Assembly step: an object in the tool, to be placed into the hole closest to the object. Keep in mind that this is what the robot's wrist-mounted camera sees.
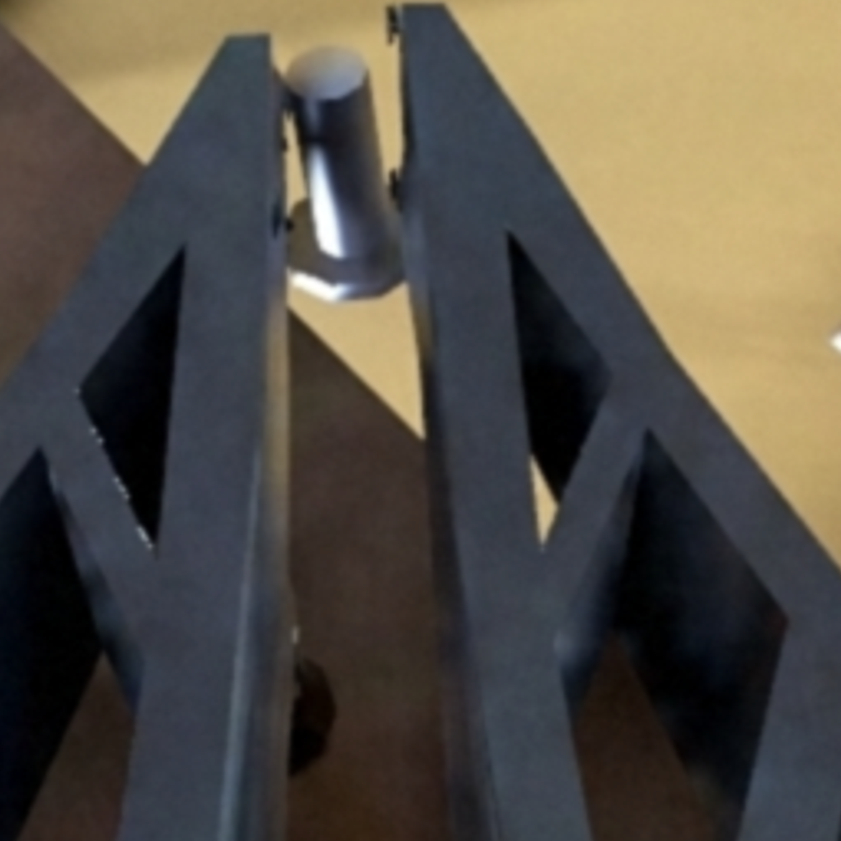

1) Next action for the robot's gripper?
Shift the object 7.6 mm left and 7.2 mm toward the camera. Then guide it straight in.
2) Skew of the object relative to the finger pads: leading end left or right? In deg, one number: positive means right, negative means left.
4.8
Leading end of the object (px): (359, 264)
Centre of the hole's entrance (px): (256, 714)
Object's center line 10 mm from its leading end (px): (324, 58)
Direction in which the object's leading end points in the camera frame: [0.11, 0.72, 0.68]
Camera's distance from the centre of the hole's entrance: 7.7 cm
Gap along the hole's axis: 15.6 mm
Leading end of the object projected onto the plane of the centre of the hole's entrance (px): (405, 518)
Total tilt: 1.0°
